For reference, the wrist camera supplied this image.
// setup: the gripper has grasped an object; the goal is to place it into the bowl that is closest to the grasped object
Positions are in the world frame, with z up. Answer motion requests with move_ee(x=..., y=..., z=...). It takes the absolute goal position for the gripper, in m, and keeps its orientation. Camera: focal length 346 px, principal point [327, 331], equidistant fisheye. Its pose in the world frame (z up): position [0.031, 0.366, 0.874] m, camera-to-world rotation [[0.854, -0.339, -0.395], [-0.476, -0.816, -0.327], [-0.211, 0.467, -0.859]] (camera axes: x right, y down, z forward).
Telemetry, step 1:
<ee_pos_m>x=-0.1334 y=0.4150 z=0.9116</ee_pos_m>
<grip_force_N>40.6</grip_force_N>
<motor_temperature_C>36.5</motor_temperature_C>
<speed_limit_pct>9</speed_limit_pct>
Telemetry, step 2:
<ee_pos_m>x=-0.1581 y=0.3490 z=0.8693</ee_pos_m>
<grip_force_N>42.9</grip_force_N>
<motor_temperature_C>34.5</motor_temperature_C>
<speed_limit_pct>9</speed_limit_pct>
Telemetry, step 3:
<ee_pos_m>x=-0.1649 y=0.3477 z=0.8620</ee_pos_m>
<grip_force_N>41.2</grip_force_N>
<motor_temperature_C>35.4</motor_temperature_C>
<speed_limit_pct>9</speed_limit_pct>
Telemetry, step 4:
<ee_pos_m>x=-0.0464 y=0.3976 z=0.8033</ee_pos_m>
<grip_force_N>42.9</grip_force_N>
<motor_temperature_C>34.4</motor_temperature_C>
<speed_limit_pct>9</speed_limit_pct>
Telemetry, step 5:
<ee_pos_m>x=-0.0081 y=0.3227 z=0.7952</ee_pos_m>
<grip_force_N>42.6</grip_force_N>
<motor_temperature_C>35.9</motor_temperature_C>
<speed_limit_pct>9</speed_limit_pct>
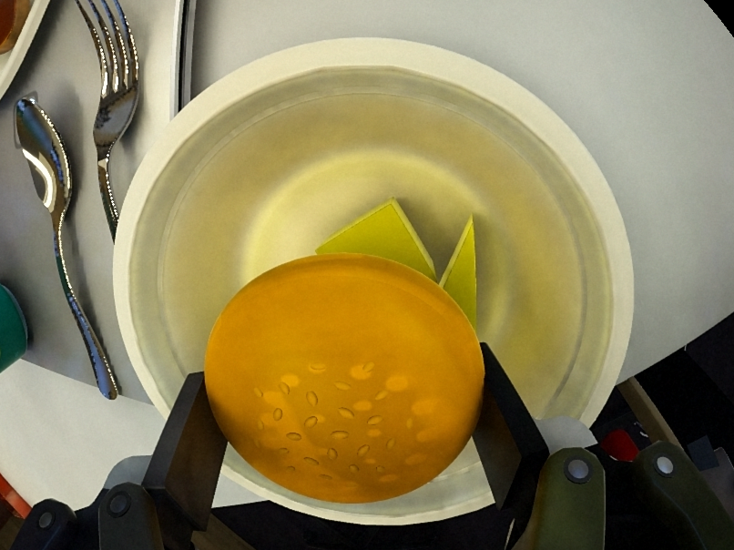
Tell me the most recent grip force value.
42.6 N

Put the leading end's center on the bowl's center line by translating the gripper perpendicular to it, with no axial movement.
move_ee(x=-0.0056, y=0.3252, z=0.7952)

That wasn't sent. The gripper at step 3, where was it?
x=-0.1649 y=0.3477 z=0.8620
